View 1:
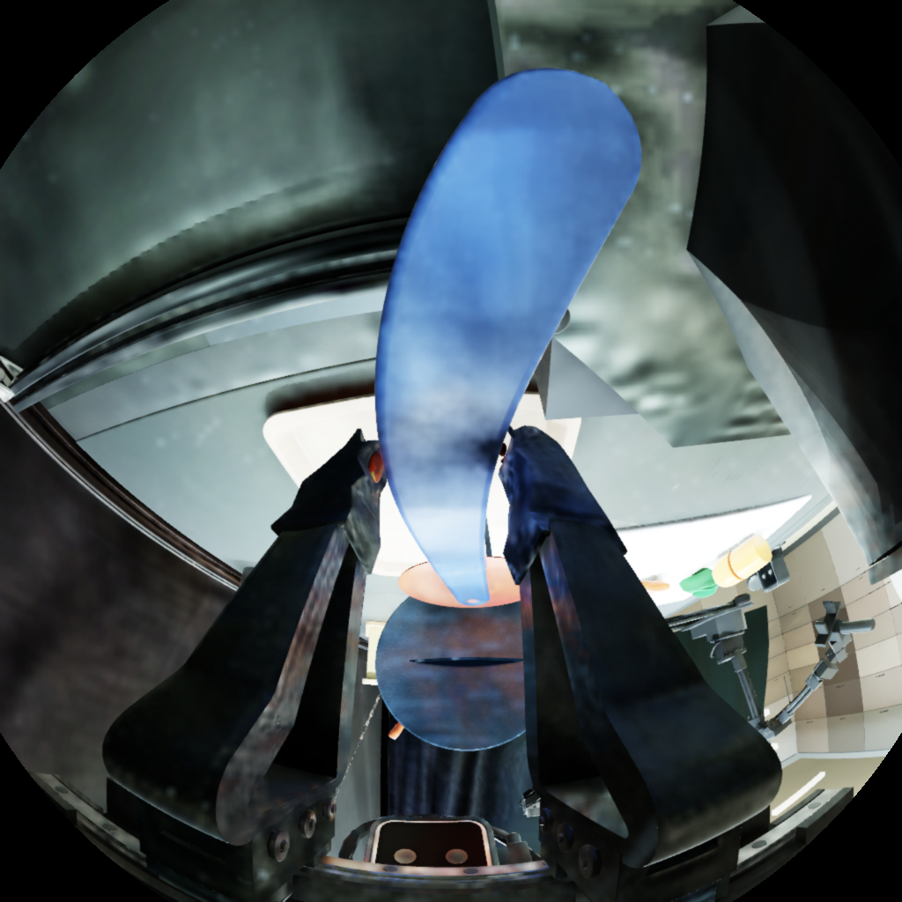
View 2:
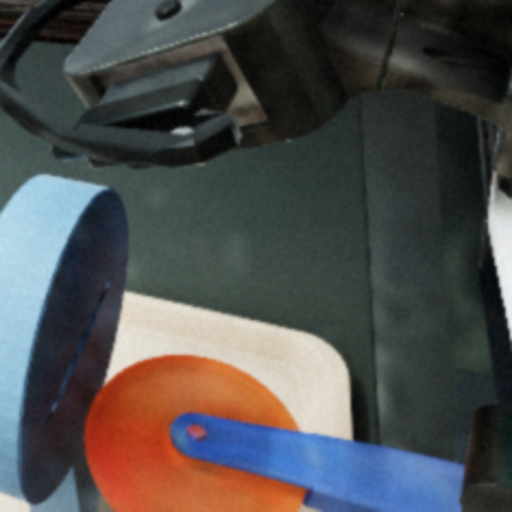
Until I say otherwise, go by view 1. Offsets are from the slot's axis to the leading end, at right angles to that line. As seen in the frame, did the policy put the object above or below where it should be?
Above

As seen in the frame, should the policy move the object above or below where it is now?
Below

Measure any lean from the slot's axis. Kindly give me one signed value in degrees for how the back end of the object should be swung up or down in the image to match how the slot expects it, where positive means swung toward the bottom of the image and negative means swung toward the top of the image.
+4°

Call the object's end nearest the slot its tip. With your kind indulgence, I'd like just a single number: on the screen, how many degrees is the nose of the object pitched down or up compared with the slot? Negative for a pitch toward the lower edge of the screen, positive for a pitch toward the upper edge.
-4°

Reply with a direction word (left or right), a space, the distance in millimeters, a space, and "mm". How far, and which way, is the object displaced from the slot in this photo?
right 2.1 mm

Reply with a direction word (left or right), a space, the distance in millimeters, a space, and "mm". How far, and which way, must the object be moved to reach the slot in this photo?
left 2.1 mm

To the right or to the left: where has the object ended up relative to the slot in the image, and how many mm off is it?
To the right, 2.1 mm
